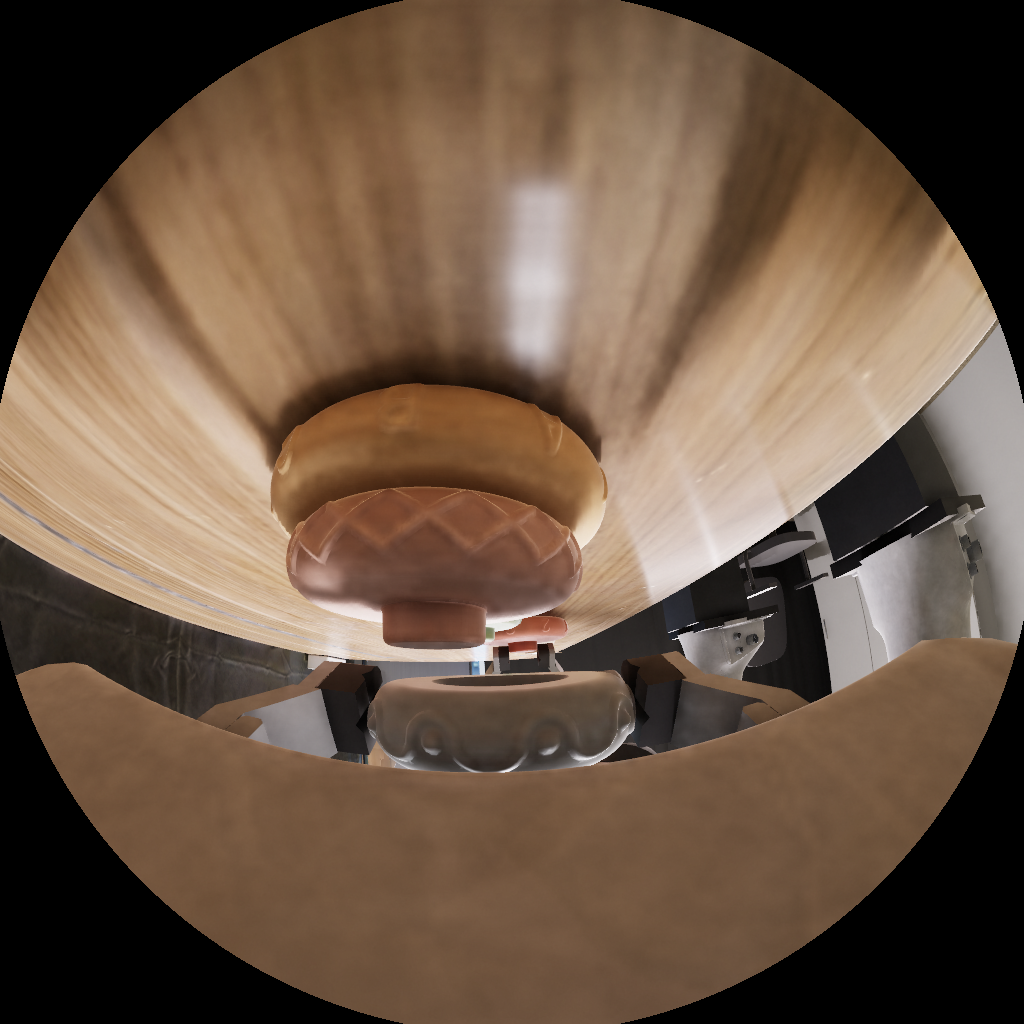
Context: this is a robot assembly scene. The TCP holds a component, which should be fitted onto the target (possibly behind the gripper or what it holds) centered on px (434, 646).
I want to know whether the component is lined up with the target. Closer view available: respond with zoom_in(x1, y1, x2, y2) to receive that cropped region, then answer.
zoom_in(260, 410, 680, 830)
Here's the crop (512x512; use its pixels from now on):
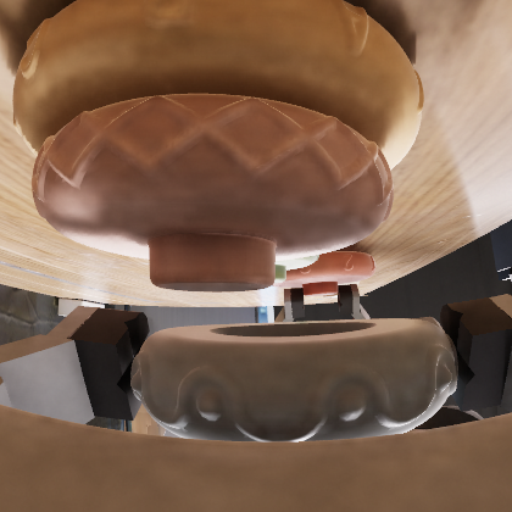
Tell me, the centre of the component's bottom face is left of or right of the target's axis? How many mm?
right, 16 mm
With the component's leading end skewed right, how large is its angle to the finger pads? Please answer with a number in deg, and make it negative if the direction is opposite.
-1
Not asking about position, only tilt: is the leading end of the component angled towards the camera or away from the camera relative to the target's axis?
towards
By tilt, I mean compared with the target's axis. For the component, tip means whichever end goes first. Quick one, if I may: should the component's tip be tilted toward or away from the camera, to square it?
Away
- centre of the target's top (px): [212, 288]
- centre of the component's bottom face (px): [293, 328]
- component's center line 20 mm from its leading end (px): [297, 425]
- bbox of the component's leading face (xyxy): [147, 316, 437, 345]
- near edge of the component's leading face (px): [312, 343]
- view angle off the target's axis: 85°
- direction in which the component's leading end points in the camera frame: [-0.05, -0.93, 0.38]
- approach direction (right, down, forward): [-0.06, -0.90, 0.44]
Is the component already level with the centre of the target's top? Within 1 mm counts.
no
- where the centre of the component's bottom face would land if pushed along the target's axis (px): [290, 284]
